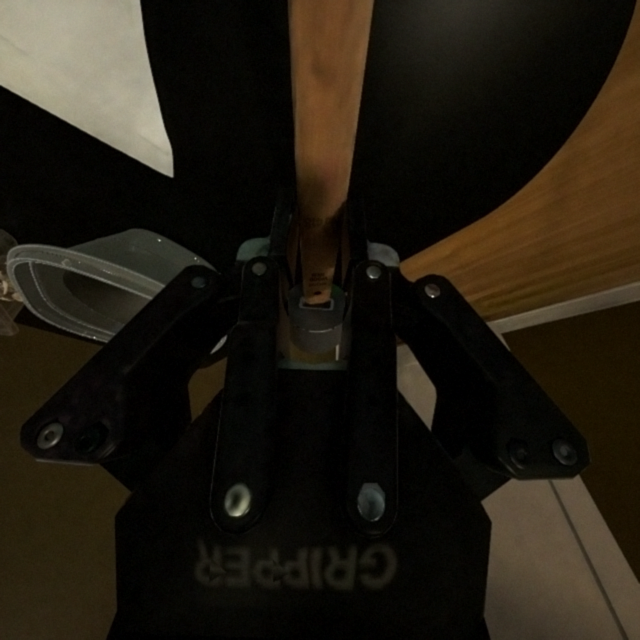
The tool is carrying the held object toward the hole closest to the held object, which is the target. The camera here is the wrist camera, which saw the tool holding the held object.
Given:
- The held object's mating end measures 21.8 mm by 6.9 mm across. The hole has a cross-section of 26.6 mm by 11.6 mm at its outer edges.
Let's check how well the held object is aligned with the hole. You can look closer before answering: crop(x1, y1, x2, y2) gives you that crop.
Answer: crop(250, 190, 380, 320)
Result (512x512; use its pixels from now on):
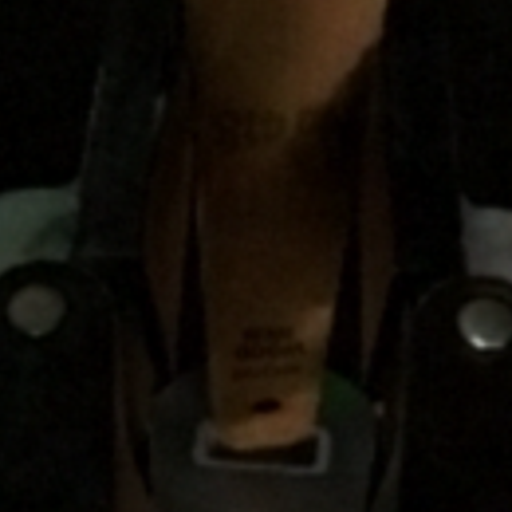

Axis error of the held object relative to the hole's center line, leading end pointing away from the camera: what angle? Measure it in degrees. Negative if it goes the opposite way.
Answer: 15.2

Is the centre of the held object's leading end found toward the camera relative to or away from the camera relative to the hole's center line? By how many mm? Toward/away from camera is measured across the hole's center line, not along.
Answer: 0.0 mm

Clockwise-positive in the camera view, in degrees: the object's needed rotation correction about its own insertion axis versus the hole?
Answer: 12.0°

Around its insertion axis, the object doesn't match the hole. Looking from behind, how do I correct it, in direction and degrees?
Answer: Clockwise by 12.0°
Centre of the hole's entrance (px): [262, 445]
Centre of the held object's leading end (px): [262, 436]
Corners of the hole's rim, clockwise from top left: [209, 422], [319, 431], [317, 469], [203, 460]
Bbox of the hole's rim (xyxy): [203, 422, 319, 469]
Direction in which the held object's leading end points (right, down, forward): [-0.04, 0.33, 0.94]
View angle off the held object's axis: 24.8 deg
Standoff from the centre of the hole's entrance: 3.5 mm
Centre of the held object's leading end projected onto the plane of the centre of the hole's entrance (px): [262, 445]
